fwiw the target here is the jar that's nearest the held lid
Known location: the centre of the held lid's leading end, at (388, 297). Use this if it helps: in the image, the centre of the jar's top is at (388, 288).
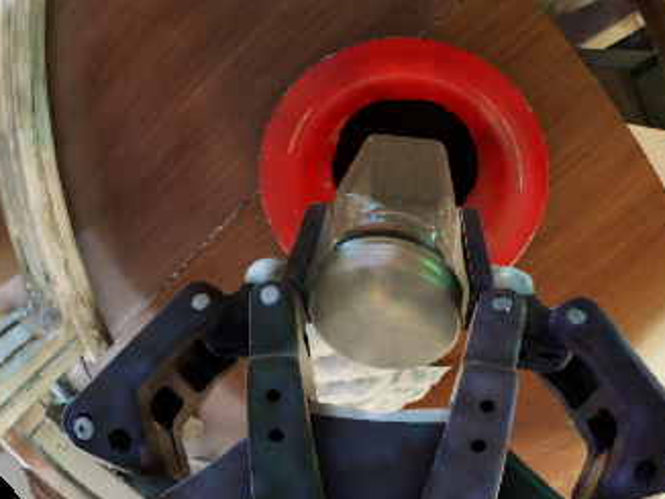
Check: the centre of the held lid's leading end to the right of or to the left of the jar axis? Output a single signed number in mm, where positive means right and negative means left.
1
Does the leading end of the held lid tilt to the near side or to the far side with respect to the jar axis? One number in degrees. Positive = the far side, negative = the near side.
-6
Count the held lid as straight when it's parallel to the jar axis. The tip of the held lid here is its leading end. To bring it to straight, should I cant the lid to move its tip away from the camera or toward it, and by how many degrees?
Tip away from the camera, 6°
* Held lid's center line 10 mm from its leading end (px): (386, 320)
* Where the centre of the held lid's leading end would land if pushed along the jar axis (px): (389, 289)
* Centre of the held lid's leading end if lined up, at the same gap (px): (387, 296)
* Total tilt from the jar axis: 6°
